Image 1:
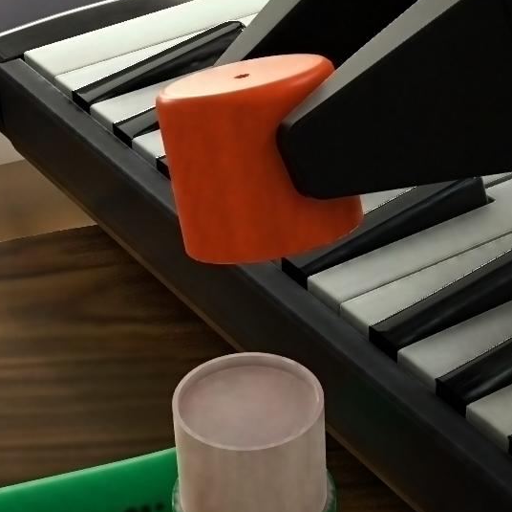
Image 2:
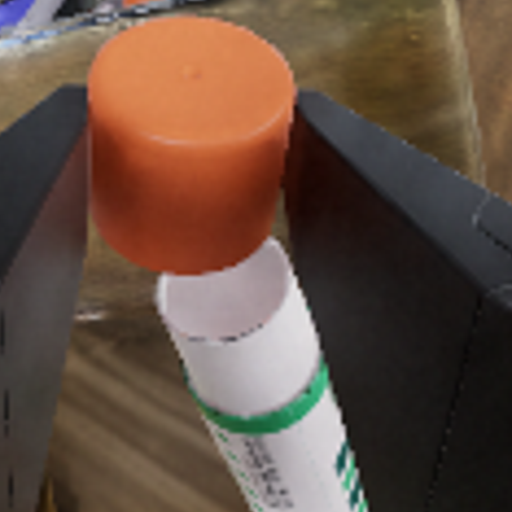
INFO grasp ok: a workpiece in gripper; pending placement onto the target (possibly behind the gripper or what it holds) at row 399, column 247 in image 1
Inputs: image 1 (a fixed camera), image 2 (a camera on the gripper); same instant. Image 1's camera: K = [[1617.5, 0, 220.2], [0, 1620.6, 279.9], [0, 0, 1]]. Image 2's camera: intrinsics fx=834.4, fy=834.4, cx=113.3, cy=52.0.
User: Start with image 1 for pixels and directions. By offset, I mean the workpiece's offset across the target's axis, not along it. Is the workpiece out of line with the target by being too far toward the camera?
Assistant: No

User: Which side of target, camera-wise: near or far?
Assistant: Far.

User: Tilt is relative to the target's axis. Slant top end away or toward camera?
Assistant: toward

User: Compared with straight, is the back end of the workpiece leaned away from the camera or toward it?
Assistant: Away from the camera

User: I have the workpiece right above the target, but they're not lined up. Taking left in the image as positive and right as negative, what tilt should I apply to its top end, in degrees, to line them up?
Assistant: -8°

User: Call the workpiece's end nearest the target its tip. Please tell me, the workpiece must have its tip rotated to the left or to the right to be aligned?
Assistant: To the left.

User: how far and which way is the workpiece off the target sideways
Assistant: 5.2 mm right
